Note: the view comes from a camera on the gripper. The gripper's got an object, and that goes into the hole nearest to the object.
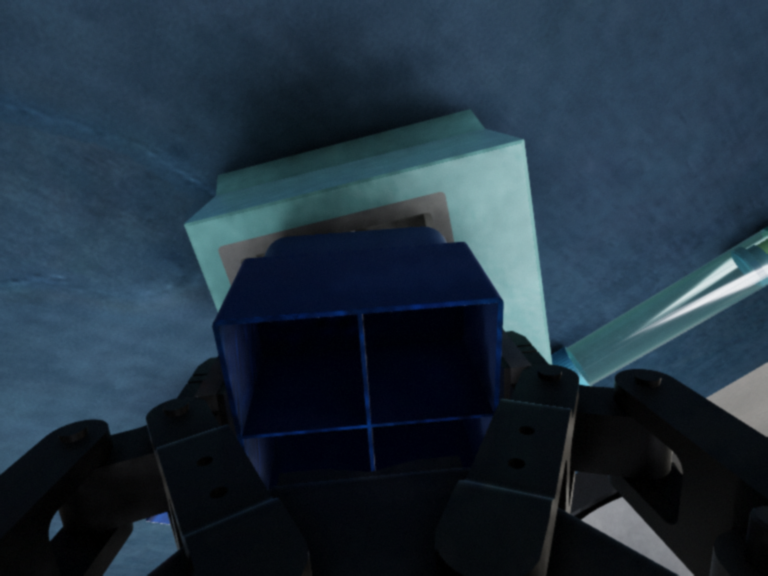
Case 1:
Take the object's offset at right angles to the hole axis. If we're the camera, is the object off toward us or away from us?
toward us

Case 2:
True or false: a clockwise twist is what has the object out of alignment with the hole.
True

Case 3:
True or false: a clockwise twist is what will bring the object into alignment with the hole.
False

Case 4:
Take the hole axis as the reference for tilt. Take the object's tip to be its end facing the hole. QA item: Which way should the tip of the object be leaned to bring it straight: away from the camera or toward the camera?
The tip should be leaned 3° away from the camera.

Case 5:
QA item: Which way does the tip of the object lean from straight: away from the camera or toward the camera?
The tip leans 3° toward the camera.

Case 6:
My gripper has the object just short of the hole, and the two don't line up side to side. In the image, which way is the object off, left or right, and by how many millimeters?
Right, 1.2 mm

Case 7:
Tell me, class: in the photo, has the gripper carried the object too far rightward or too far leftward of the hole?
It has carried it too far rightward.

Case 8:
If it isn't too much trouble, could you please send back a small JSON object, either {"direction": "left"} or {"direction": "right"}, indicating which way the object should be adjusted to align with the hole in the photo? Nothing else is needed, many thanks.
{"direction": "left"}
